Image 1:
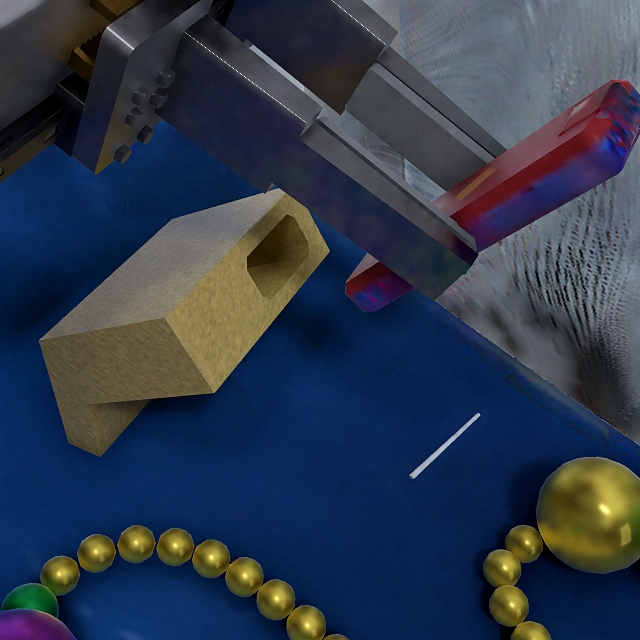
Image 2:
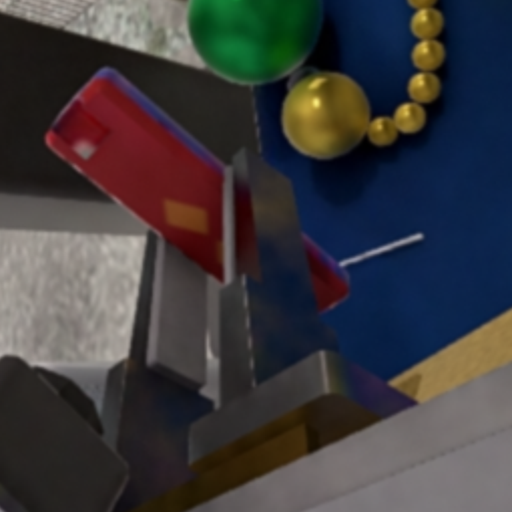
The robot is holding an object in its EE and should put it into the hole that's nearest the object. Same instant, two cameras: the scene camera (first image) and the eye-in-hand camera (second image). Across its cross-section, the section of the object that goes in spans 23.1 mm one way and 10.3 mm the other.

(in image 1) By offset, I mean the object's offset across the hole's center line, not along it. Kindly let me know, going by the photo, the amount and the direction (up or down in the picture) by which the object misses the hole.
Down, 10.3 mm

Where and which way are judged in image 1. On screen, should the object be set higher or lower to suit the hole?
higher

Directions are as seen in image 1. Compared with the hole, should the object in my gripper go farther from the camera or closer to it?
It should go closer to the camera.

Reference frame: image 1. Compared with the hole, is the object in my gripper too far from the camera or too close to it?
It's too far from the camera.

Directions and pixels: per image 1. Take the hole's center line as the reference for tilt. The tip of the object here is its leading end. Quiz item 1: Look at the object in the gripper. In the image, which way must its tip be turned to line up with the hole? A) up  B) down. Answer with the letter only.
A

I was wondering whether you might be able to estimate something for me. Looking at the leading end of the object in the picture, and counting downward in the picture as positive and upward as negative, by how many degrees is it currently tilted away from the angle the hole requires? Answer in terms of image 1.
+15°

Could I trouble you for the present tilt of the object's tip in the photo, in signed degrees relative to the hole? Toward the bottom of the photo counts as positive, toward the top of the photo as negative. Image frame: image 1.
+15°

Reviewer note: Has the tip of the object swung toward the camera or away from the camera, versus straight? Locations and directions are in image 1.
The tip has swung 14° away from the camera.

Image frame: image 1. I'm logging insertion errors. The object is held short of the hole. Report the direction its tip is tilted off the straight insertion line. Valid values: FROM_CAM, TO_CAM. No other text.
FROM_CAM

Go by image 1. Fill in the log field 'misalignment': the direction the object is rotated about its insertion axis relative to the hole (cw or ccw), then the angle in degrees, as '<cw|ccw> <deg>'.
ccw 3

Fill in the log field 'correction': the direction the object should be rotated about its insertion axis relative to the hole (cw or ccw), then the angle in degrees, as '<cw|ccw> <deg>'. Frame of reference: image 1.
cw 3

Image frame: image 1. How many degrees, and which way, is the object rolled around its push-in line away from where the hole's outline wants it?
3° counterclockwise.
